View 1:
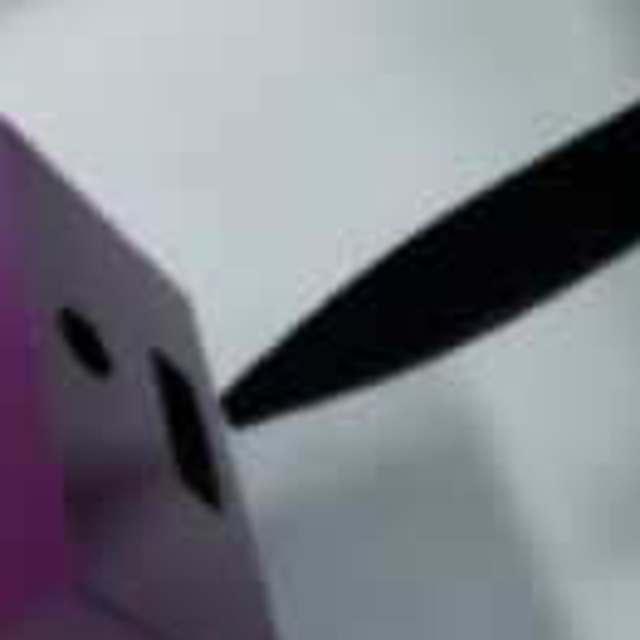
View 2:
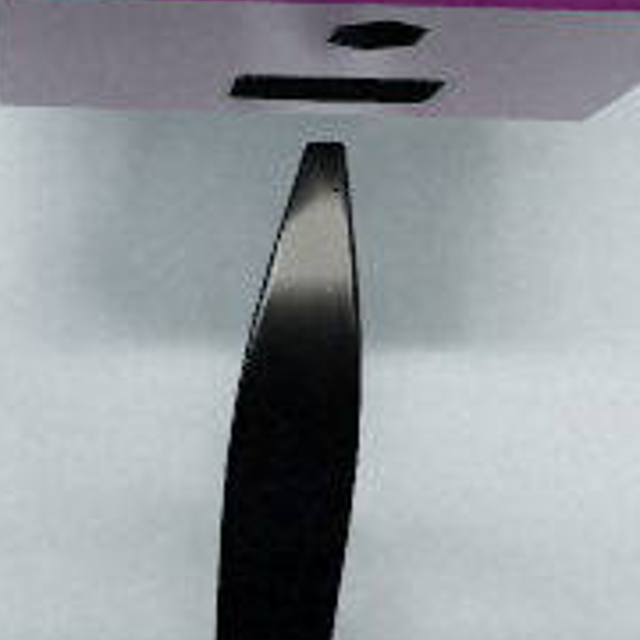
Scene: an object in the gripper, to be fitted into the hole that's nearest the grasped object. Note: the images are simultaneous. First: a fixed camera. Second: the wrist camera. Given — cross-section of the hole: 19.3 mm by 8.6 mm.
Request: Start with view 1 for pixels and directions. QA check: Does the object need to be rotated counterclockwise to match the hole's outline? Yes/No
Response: No

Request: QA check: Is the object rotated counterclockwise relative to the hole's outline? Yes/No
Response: Yes

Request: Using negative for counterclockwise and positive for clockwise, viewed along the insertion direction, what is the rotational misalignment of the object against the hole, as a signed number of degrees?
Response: -8°

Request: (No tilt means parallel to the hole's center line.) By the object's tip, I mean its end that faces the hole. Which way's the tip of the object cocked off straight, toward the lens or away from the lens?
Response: Away

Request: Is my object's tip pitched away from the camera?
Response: Yes.
